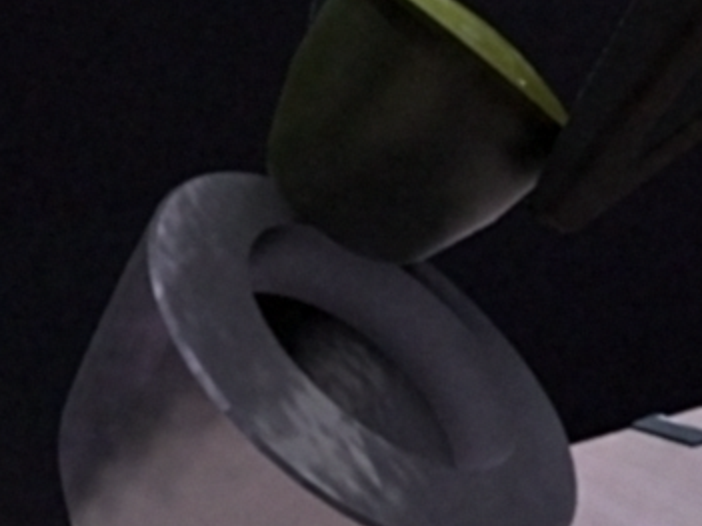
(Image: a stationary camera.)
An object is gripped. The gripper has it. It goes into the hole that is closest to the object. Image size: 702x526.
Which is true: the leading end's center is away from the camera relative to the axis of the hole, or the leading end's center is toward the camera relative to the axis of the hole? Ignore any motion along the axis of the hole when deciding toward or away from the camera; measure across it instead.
Away
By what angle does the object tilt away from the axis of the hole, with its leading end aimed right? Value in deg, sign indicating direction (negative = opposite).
-0.4
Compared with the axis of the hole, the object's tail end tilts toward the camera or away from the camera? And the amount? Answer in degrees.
Away, 0.9°
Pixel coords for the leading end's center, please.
[335, 212]
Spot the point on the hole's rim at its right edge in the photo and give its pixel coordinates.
[518, 430]
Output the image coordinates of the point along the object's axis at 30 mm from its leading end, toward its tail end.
[449, 72]
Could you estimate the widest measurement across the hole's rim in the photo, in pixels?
334 px
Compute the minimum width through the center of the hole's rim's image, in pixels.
147 px
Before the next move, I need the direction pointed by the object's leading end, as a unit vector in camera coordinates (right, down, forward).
[-0.65, 0.69, 0.32]
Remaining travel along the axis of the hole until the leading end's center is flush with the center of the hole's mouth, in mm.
0.3 mm
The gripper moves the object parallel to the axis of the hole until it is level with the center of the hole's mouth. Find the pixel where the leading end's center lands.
[334, 213]
